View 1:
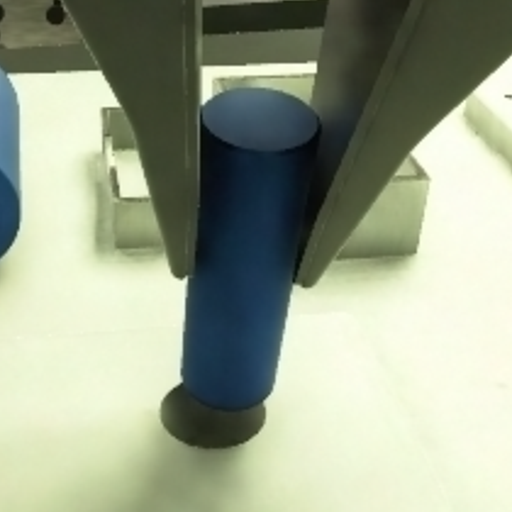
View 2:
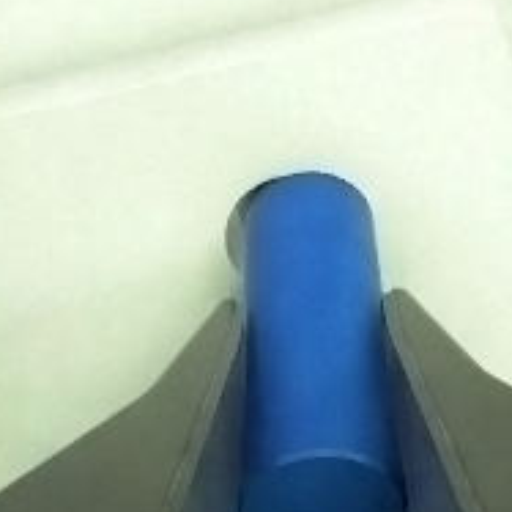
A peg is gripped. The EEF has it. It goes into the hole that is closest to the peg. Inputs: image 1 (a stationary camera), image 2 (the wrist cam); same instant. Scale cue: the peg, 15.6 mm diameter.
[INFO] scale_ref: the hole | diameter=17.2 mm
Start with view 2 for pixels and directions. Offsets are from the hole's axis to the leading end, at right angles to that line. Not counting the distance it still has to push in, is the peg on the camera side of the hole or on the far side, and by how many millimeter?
On the camera side, 4.3 mm.
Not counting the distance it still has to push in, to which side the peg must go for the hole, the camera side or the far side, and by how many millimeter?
To the far side, 4.3 mm.
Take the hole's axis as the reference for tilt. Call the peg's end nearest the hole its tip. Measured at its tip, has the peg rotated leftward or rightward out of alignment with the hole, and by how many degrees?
Leftward, 4°
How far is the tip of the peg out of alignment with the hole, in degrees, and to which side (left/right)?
4 degrees, left
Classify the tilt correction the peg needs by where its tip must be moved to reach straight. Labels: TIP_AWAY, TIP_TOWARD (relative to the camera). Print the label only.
TIP_AWAY
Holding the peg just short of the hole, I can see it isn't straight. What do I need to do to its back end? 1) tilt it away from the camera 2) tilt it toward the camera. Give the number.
2
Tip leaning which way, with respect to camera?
Toward the camera.
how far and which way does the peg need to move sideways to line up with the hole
1.7 mm left
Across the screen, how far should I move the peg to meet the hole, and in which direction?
1.7 mm to the left
